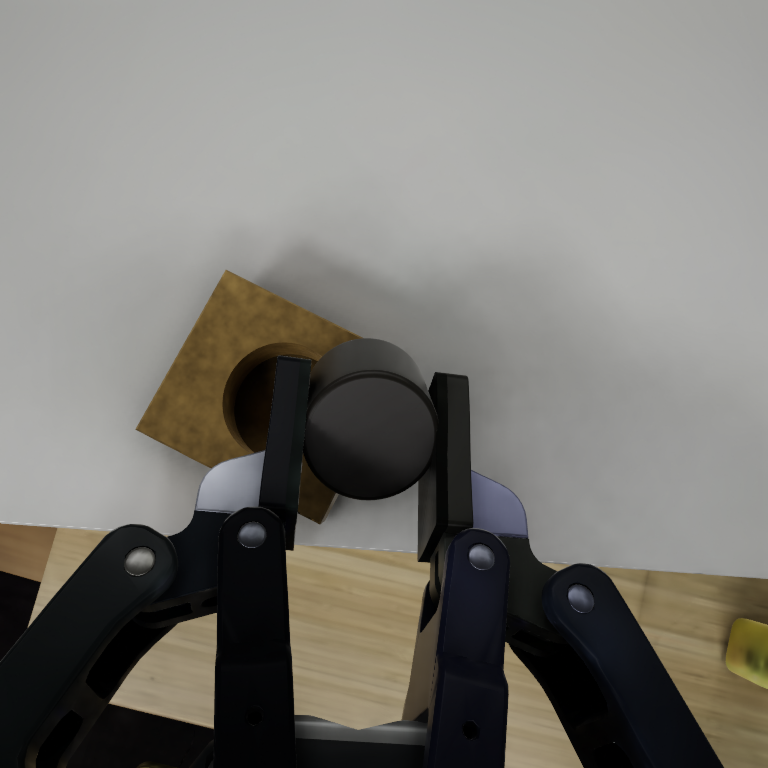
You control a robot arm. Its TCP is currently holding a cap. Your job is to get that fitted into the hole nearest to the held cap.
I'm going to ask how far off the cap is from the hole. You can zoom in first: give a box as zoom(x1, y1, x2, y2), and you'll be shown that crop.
zoom(100, 170, 570, 640)
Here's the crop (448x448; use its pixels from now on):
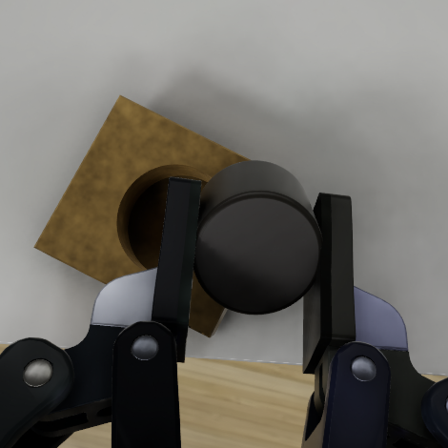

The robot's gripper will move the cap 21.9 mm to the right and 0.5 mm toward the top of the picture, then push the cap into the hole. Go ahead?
No. That move goes the wrong way. Tilt the cap's tail end 3.1° to the left and 25.9° toward the top of the picture, pivoting on its leading end. Move the cap 21.9 mm to the left and 0.5 mm toward the top of the picture. Then slide it straight in.

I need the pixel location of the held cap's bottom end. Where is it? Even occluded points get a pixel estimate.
(252, 216)

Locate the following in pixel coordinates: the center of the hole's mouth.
(173, 220)

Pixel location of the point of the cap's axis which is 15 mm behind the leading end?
(256, 236)

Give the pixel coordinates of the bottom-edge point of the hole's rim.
(172, 278)

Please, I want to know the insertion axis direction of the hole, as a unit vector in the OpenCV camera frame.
[-0.02, 0.16, 0.99]

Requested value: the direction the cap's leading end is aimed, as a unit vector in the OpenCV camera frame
[-0.08, -0.29, 0.95]

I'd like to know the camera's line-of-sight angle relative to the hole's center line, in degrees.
10.3°

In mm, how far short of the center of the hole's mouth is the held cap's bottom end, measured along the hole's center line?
Hard to tell when looking along the axis: about 0 to 14 mm. A side view would help.

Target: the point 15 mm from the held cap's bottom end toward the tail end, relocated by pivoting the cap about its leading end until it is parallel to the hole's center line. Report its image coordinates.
(252, 208)

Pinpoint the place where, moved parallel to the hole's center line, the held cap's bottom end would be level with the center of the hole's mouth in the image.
(253, 222)

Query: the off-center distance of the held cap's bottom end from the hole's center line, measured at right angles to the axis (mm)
21.9 mm
